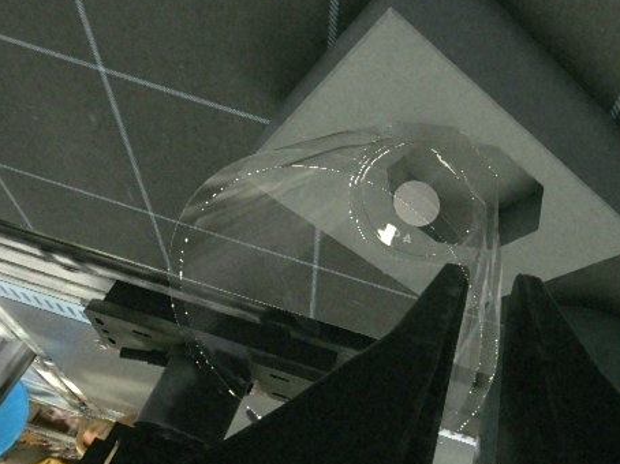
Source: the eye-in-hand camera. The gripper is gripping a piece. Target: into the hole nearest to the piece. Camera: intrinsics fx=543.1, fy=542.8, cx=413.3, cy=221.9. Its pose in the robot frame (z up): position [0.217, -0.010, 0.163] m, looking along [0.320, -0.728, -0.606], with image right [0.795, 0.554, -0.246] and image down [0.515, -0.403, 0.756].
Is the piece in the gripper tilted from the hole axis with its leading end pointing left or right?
right
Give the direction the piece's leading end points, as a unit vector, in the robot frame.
[0.32, -0.36, -0.88]
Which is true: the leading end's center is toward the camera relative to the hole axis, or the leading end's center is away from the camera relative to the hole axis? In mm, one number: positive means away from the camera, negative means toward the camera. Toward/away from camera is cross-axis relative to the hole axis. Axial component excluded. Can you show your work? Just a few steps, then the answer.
Leading end at (422, 196), hole at (463, 199)
Gap along the axis ≈ 15.9 mm
Pushed straight in, it lands at (434, 160)
Its miss has a component of 29.8 px toward the camera
Scale that way ≈ 2.08 px/mm
Offset = 29.8 / 2.08 = 14.3 mm
Answer: -14.3
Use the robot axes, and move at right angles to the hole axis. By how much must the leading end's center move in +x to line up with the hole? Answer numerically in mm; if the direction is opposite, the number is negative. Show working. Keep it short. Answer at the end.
Move right ≈ 12.6 mm, along [0.89, 0.45, 0.00]
Move away from the camera ≈ 14.3 mm, along [0.45, -0.89, 0.00]
x: 12.6 × 0.89 + 14.3 × 0.45 = 17.6 mm
Answer: 17.6
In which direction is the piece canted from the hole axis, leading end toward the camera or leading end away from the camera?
away
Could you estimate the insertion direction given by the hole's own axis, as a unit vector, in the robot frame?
[0.00, 0.00, -1.00]
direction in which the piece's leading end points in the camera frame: [0.27, -0.36, 0.89]
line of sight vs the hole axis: 49 deg
